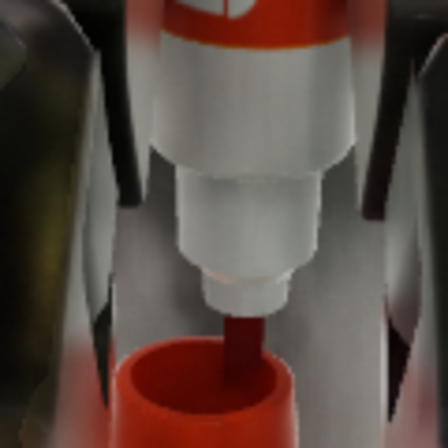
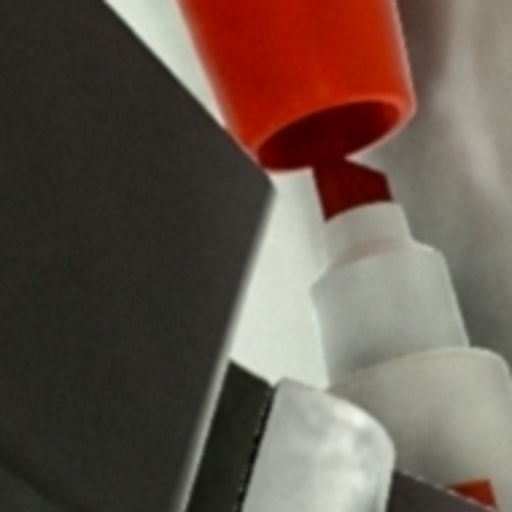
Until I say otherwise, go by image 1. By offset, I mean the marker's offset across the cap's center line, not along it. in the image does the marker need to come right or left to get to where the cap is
left

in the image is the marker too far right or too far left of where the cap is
too far right

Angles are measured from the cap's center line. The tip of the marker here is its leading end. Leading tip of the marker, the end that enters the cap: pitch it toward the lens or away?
Toward the lens

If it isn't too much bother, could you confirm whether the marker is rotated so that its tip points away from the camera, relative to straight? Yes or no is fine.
Yes

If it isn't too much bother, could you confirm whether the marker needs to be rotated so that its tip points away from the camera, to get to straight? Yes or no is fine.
No

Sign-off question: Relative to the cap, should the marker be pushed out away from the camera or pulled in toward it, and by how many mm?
In toward the camera, 2.0 mm
